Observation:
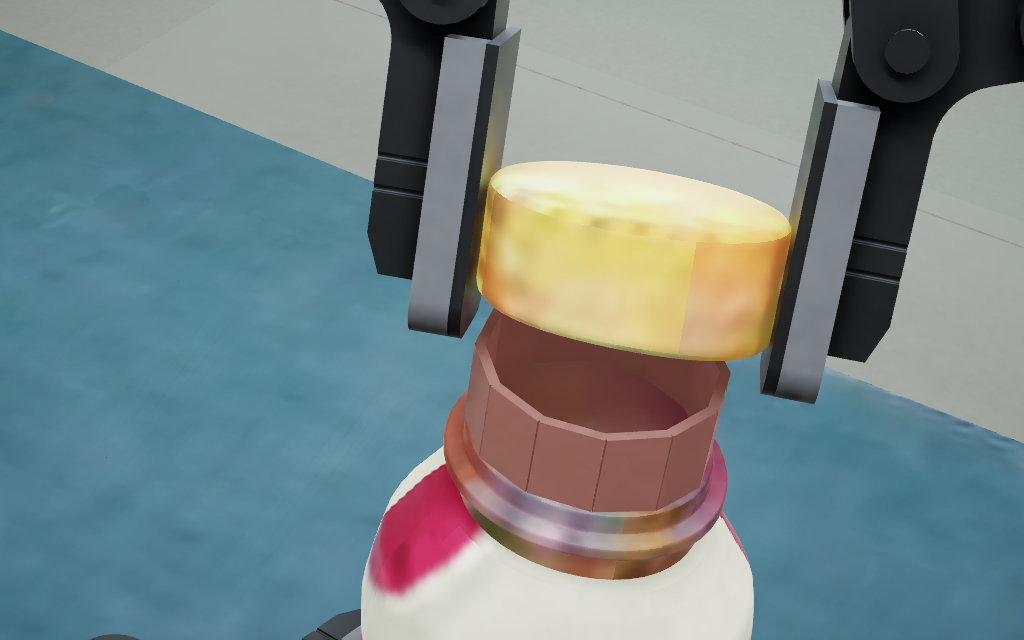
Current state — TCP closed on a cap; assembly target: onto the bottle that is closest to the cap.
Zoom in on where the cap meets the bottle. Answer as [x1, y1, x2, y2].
[370, 140, 820, 590]
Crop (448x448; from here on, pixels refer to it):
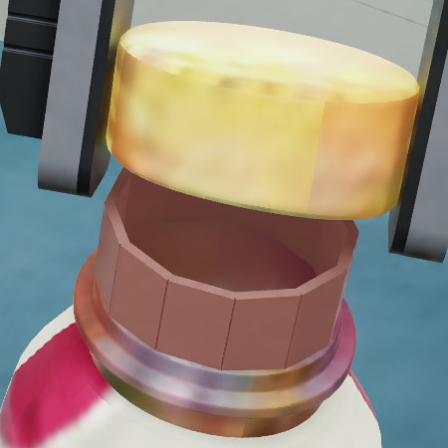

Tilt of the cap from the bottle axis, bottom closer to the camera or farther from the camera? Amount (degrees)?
Closer, 18 degrees

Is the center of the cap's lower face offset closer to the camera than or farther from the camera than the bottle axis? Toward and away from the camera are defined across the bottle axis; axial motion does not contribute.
Farther

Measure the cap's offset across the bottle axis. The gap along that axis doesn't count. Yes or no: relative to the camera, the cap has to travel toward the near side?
Yes

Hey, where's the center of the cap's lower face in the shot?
(253,176)

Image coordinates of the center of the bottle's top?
(232,216)

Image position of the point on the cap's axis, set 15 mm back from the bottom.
(272,64)

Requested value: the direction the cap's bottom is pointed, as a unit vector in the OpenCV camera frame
[-0.14, 0.94, 0.30]

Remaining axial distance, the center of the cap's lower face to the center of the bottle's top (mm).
6 mm

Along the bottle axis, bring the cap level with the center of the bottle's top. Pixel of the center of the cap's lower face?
(246,210)
